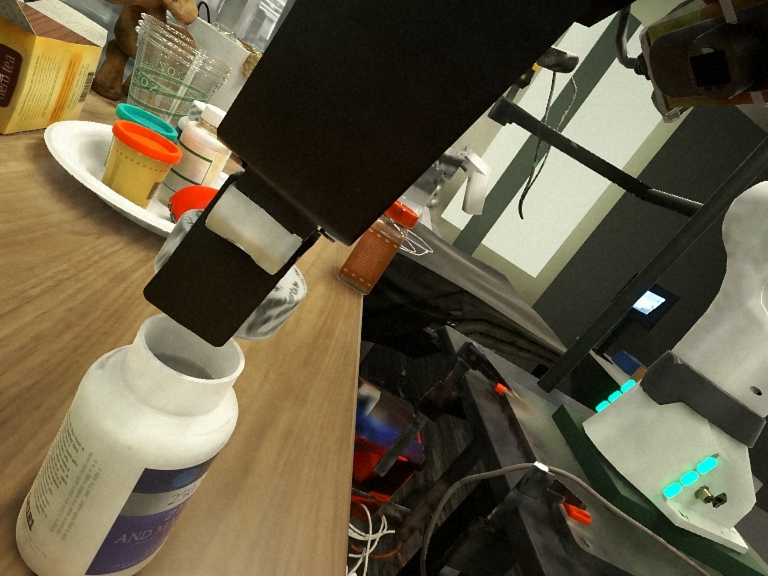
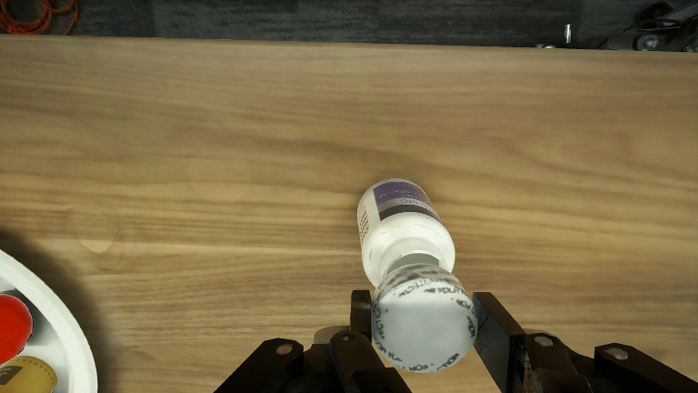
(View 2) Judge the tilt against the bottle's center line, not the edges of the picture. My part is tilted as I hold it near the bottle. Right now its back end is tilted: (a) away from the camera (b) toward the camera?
b
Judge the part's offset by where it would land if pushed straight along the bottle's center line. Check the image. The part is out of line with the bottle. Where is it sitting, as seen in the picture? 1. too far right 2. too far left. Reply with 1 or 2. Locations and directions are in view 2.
2
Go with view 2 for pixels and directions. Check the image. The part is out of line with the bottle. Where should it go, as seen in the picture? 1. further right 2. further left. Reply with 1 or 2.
1
